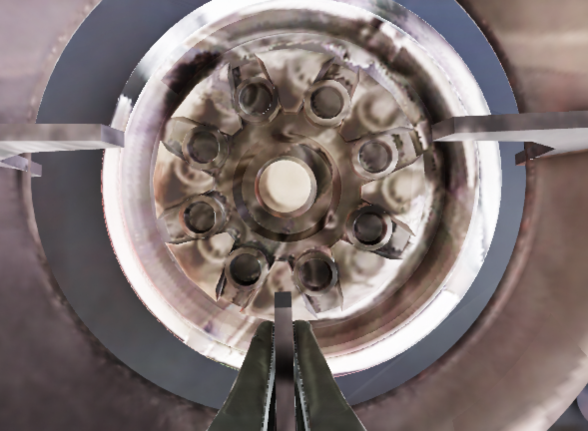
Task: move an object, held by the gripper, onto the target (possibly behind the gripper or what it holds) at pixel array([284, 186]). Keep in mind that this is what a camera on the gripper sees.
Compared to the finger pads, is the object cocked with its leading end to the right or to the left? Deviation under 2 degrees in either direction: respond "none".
none
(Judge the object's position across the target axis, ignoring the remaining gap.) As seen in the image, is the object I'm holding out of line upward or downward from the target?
upward
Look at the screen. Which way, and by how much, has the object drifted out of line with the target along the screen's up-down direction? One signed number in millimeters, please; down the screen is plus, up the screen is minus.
-7.7 mm
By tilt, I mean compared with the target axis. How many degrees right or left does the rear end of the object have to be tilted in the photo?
4° left.
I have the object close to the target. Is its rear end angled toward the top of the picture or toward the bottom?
Top
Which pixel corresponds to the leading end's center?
x=280, y=166
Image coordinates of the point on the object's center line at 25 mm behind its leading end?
x=279, y=151
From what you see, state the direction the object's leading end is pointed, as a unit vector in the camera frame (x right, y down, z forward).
[-0.01, 0.05, 1.00]
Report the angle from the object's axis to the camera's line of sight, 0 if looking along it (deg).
12
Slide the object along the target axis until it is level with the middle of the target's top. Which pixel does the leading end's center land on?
x=283, y=171
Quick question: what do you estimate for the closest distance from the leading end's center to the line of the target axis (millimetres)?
7.7
